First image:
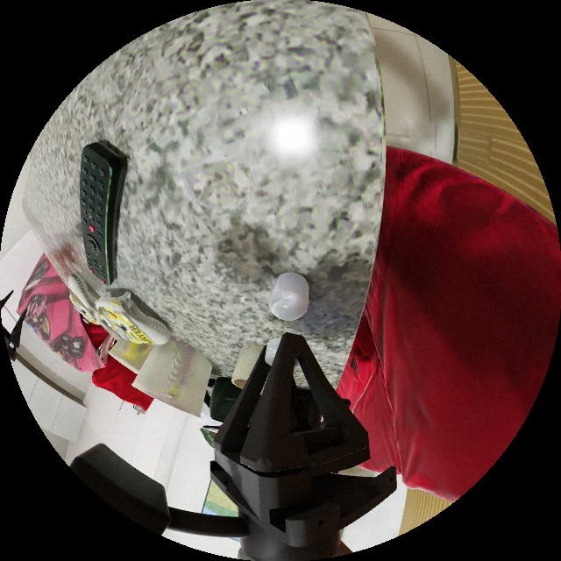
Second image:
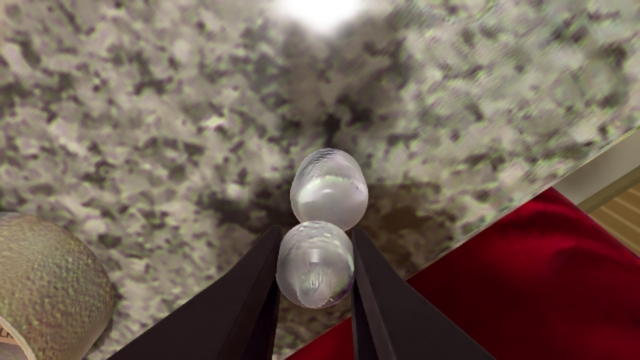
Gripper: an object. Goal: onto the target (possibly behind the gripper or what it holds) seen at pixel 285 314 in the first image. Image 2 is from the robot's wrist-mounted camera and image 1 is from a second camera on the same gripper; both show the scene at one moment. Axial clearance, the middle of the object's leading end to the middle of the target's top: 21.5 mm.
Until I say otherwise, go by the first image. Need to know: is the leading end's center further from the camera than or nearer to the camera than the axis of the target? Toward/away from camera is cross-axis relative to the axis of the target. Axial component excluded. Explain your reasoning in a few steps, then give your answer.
The first image: leading end at x=284, y=345, target at x=285, y=314
The second image: leading end at x=316, y=252, target at x=328, y=207
Let g be the gap along the axis, d the offset away from the first image's camera, and s the offset to the right in the first image
s ≈ 3.0 mm
In the first image it looks 20.6 mm out along the axis: 0.81 g + 0.59 d - 0.01 s = 20.6
In the second image it looks -3.5 mm across the axis (right is positive): -0.88 d + 0.47 s = -3.5
Solving: g = 21.4 mm, d = 5.6 mm
=> further
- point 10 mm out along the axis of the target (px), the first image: x=283, y=326
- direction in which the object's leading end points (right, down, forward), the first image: [0.15, -0.69, 0.71]
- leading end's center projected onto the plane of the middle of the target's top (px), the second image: x=318, y=220
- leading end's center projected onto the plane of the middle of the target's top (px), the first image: x=289, y=319
